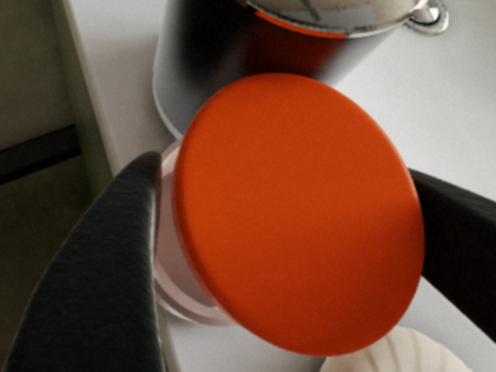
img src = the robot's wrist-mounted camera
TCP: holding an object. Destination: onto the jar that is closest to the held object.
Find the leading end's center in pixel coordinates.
(278, 200)
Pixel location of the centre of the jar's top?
(220, 215)
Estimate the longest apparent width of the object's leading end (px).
263 px
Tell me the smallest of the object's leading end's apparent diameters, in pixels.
209 px
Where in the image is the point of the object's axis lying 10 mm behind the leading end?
(289, 196)
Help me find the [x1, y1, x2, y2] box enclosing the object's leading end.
[170, 90, 392, 345]
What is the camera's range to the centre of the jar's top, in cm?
17.7 cm
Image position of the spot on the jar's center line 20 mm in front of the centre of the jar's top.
(233, 205)
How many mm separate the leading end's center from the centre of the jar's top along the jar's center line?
Hard to tell from nearly end-on: about 25 to 43 mm. A look from the side would settle it.
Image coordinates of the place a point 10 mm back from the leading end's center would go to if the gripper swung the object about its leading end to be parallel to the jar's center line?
(290, 194)
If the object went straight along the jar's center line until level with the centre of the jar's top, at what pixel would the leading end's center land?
(246, 219)
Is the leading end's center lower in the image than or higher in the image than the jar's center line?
lower
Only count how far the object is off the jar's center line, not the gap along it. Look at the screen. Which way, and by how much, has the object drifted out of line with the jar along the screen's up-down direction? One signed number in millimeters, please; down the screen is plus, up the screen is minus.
+1.2 mm
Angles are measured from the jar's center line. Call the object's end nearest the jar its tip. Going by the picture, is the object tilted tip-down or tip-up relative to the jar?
tip-up
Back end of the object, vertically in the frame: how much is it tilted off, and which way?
3°, down
